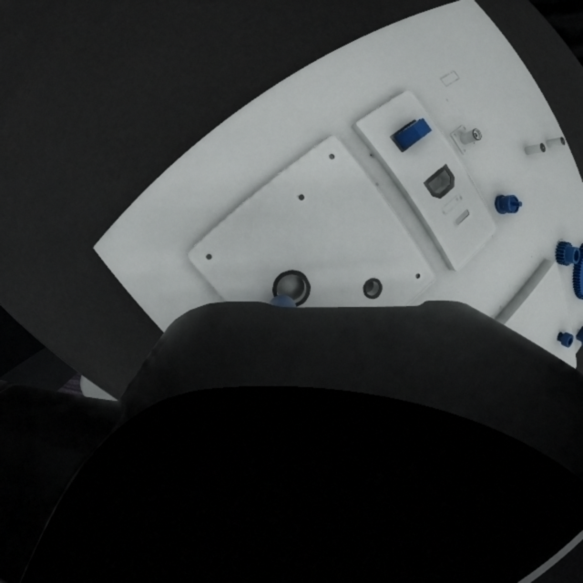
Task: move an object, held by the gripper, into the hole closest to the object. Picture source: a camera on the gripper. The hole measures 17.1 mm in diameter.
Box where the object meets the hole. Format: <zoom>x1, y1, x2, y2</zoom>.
<zoom>230, 250, 350, 370</zoom>
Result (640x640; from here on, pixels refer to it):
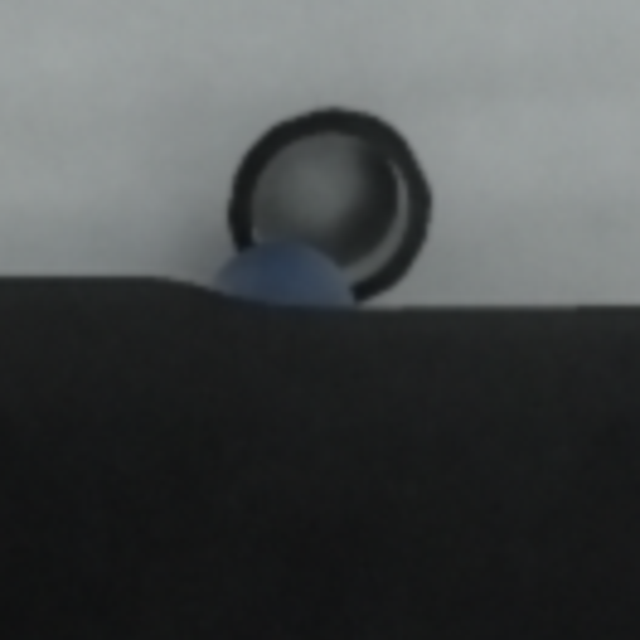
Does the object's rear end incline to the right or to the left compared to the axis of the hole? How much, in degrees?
Hard to tell from this view: somewhere between 12 deg left and 23 deg right. I'd look again from closer, or from another side.
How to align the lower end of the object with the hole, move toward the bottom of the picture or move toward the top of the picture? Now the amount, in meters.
up, 0.0104 m
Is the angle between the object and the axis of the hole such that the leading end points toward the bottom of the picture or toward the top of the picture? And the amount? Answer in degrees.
Unclear from this view: probably between 16 deg up and 18 deg down. A closer look or another angle would help.
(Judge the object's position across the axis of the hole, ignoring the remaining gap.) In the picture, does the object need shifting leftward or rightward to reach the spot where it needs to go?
It needs shifting rightward.
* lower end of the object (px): (278, 313)
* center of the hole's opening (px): (329, 211)
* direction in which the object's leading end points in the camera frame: [-0.09, -0.21, 0.97]
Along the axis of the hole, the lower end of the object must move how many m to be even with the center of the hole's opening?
Hard to tell when looking along the axis: about 0.0000 to 0.0170 m. A look from the side would settle it.
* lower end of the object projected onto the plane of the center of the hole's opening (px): (276, 306)
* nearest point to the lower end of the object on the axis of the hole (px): (332, 217)
